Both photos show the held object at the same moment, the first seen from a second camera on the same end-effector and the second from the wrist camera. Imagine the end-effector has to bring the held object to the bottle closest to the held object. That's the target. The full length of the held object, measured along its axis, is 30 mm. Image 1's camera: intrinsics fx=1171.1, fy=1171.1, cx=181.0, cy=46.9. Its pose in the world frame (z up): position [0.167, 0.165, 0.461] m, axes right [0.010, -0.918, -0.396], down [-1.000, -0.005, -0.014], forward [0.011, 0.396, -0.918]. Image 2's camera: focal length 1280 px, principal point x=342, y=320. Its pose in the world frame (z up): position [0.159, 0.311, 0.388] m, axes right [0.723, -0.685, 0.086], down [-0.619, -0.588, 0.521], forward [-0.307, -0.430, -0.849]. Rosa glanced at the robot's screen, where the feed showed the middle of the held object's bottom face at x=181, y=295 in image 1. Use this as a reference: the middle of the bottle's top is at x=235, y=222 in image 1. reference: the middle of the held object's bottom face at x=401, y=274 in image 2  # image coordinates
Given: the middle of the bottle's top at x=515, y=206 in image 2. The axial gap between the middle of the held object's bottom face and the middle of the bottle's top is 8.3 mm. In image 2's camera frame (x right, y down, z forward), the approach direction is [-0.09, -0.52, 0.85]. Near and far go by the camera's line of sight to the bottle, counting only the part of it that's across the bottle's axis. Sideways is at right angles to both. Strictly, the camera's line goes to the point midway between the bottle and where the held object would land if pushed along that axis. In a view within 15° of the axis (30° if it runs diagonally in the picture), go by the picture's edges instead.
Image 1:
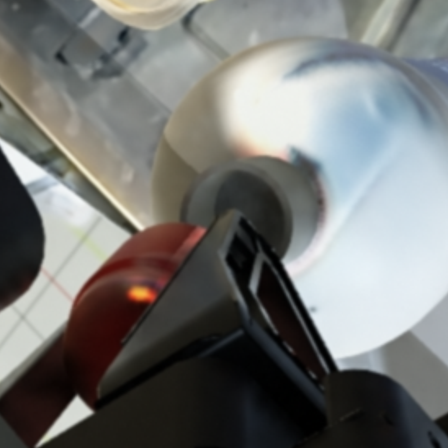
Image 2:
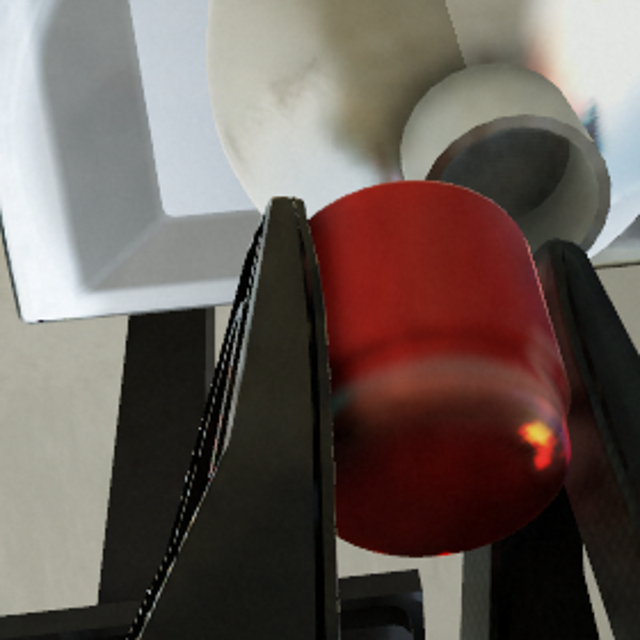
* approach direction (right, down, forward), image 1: [0.40, 0.01, 0.92]
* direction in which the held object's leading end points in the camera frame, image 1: [0.24, -0.13, 0.96]
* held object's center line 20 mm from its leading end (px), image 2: x=425, y=410
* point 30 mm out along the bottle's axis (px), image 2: x=578, y=347
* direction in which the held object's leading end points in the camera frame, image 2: [-0.09, -0.69, 0.72]
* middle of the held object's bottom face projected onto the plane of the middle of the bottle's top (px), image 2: x=392, y=239
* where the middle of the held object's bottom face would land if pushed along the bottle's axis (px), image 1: x=199, y=287

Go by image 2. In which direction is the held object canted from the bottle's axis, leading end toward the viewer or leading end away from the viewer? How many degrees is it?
12° toward

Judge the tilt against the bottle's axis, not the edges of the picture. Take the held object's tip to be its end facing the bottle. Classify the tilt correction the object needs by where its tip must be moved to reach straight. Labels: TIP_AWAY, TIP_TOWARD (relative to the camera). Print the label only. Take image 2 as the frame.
TIP_AWAY

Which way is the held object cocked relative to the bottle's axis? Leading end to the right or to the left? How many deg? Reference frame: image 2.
4° right

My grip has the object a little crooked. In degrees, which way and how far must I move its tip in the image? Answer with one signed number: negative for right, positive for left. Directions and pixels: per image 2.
4°

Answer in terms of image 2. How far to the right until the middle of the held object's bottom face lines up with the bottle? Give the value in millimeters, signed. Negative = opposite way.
14

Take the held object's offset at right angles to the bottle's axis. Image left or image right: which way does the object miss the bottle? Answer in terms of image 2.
Image left

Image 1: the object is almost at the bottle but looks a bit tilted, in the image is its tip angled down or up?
its tip is angled up.

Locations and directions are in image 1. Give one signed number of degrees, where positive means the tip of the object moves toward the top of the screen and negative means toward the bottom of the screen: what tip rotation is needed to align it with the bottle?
-11

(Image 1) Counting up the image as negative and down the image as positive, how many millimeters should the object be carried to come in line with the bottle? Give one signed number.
-9 mm
